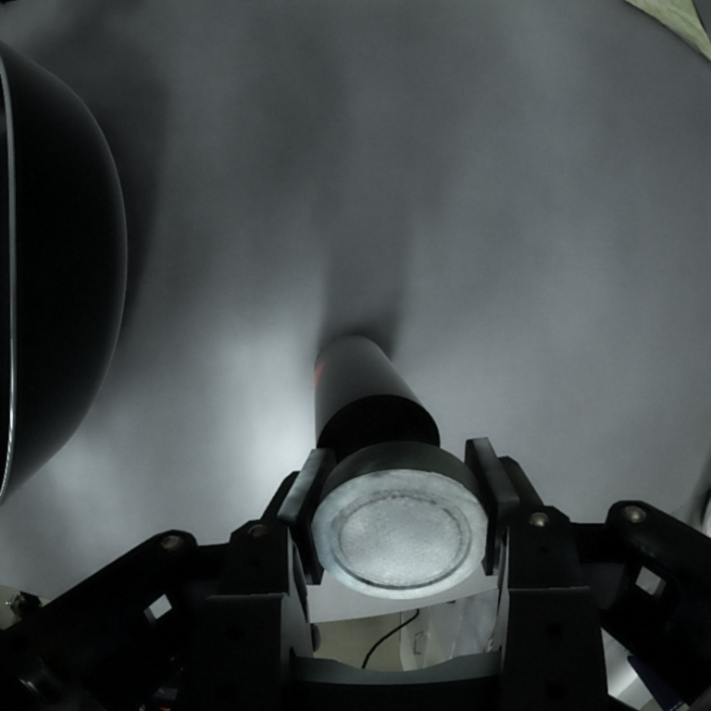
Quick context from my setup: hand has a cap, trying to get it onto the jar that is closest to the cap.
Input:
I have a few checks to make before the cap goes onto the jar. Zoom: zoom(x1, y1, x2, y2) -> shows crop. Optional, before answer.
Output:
zoom(200, 330, 530, 660)
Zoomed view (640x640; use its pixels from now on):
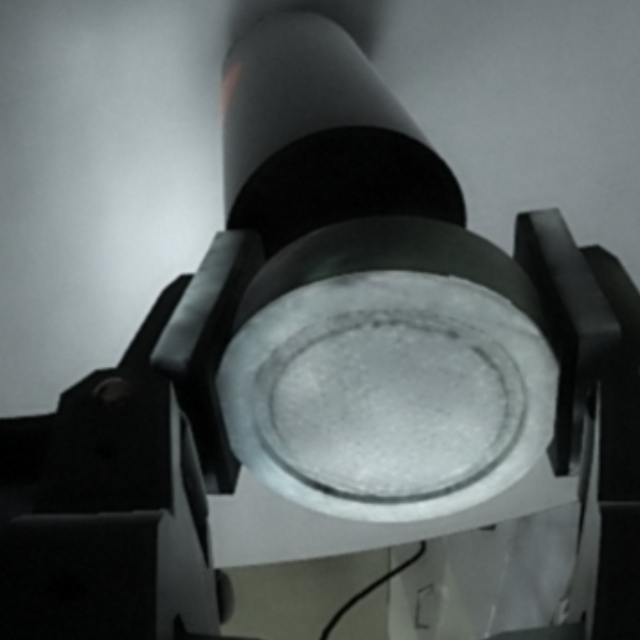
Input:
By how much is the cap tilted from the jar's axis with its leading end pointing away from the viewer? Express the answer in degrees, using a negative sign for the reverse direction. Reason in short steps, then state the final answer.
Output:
Leading end at (390, 351)
10 mm back along its center line: (388, 402)
If it were straight, that would be at (409, 402)
The difference has a component of 4.4 px toward the viewer
At about 5.74 px/mm, that's 4.4 / 5.74 = 0.8 mm
Its tail end leans asin(0.8 / 10) = 5° that way, so its leading end points away from the viewer
So: 5
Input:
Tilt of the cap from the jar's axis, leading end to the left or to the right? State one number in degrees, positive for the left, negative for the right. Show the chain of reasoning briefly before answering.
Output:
Leading end at (390, 351)
10 mm back along its center line: (388, 402)
If it were straight, that would be at (409, 402)
The difference has a component of 19.1 px to the left
At about 8.57 px/mm, that's 19.1 / 8.57 = 2.2 mm
Its tail end leans asin(2.2 / 10) = 13° that way, so its leading end points to the right
So: -13
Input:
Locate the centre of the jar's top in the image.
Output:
(349, 240)
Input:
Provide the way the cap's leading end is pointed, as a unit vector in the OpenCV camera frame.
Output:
[0.12, -0.25, 0.96]
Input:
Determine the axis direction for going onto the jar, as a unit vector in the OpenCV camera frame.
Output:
[-0.12, -0.25, 0.96]
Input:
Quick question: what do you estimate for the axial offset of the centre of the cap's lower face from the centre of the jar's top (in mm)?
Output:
28.8 mm
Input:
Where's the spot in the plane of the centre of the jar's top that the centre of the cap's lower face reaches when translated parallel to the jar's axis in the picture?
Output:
(351, 242)
